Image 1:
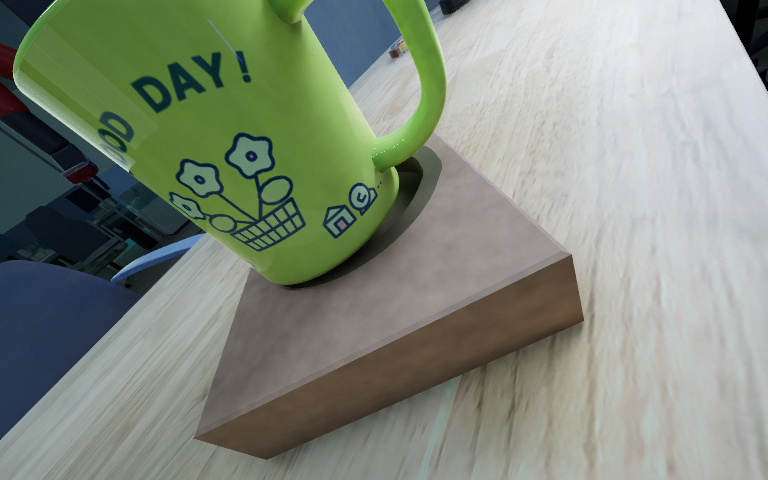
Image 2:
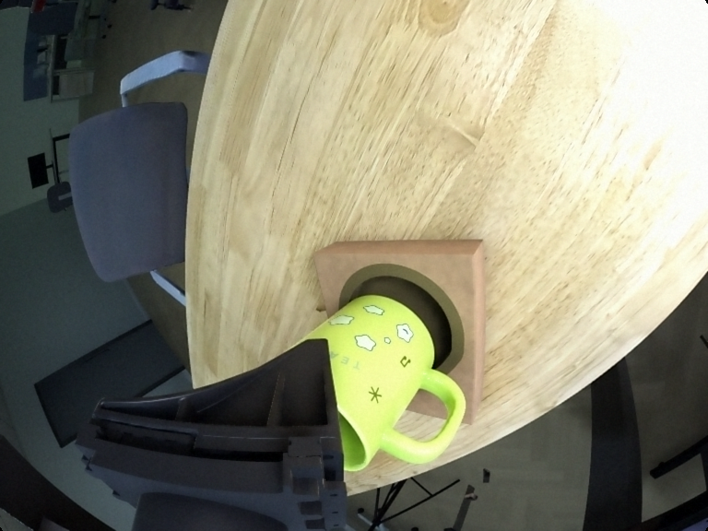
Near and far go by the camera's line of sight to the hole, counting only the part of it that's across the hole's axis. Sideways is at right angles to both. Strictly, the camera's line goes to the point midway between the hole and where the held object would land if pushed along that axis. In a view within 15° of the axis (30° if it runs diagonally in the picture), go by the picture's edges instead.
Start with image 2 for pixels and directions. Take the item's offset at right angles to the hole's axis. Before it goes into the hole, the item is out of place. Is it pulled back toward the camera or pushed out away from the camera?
Pushed out
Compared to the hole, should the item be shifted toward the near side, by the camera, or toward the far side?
Toward the near side, 14.1 mm.
